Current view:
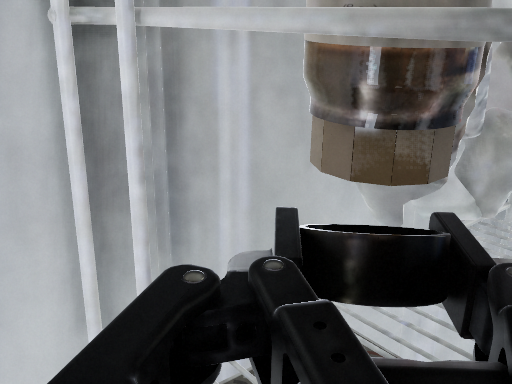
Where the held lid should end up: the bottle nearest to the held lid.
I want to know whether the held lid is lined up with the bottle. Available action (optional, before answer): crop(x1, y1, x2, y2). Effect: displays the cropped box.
crop(260, 110, 510, 360)
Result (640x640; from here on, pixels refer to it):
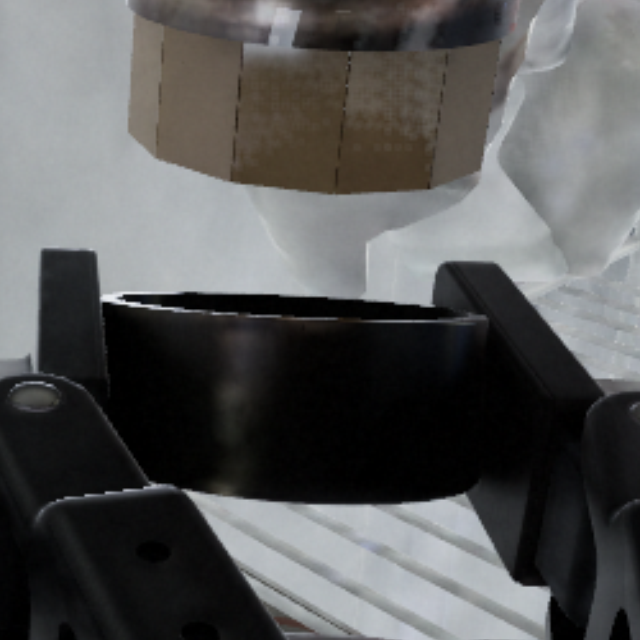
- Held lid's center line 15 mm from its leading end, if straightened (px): (275, 419)
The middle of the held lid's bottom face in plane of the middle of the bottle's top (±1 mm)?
No
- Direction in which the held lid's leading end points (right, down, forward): [0.04, -1.00, 0.00]
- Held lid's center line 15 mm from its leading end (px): (282, 433)
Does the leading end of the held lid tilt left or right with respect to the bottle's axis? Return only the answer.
Left
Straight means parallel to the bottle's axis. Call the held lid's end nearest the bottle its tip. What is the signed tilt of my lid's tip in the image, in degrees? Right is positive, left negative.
-4°
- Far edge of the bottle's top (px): (306, 98)
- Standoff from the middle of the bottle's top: 20 mm
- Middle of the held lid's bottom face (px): (287, 304)
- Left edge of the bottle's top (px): (130, 125)
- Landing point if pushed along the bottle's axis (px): (303, 140)
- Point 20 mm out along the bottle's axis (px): (286, 304)
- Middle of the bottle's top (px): (302, 139)
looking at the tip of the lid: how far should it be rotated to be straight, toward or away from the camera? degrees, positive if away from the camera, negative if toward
-19°
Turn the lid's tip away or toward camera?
toward
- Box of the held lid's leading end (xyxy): [98, 291, 487, 321]
